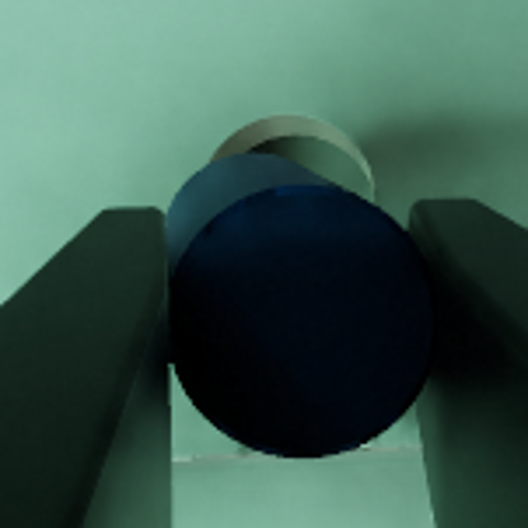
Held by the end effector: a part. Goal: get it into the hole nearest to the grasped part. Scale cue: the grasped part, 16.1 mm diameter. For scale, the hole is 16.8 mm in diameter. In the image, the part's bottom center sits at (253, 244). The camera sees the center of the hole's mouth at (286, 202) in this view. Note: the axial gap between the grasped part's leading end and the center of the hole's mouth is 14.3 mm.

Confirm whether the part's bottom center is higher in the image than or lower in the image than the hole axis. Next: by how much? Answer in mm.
lower, 5 mm
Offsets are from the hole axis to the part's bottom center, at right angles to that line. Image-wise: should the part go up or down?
Up
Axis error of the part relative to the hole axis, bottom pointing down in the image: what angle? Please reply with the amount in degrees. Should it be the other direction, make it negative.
-9
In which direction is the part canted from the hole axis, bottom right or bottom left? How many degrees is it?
left, 8°
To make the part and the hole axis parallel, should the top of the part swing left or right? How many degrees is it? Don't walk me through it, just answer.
left, 8°
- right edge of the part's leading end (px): (345, 242)
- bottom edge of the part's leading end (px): (253, 337)
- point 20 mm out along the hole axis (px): (270, 180)
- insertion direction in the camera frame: [0.14, 0.15, 0.98]
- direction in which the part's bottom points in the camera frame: [0.00, -0.02, 1.00]
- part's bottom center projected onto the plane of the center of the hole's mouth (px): (266, 255)
